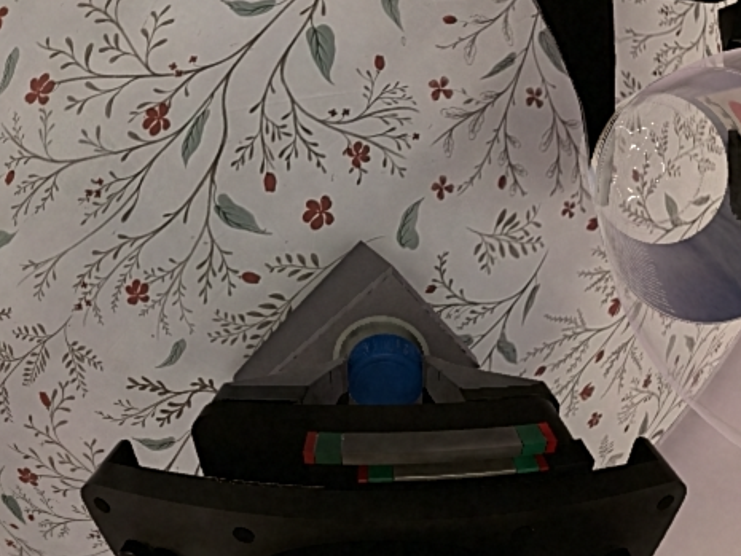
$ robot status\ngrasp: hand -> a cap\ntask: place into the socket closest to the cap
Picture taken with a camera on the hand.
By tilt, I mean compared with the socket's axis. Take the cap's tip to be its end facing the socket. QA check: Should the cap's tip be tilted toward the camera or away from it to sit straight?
The tip should be tilted 9° away from the camera.
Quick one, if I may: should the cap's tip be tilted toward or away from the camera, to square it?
Away
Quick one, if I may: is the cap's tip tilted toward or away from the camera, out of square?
Toward
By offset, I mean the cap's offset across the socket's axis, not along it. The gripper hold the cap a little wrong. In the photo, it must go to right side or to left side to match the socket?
Left side
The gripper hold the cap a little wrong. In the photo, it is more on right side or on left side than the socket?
Right side
